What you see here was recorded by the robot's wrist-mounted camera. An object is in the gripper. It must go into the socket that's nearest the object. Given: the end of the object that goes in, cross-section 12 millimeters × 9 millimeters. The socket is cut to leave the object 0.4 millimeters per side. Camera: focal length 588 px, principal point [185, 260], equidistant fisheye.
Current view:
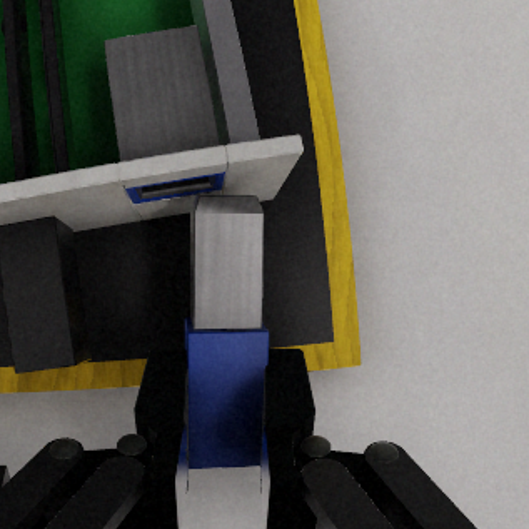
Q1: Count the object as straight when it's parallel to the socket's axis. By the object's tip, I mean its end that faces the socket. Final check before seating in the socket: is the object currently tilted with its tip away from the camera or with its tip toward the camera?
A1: It is tilted with its tip 13° toward the camera.
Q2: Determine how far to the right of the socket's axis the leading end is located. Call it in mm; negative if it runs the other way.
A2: 8
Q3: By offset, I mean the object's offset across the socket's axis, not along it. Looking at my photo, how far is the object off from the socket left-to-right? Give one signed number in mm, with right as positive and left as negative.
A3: +8 mm
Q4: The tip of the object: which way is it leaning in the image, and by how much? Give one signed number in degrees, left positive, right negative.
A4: -10°
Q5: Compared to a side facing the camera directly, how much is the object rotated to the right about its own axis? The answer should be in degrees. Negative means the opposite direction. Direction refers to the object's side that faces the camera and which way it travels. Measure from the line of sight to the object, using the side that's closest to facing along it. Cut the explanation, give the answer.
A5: 7
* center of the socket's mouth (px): [176, 189]
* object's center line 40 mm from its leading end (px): [223, 411]
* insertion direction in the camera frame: [-0.16, -0.98, 0.10]
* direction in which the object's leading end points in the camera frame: [0.00, -0.99, -0.13]
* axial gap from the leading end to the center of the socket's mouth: 3 mm
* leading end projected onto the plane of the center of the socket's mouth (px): [223, 181]
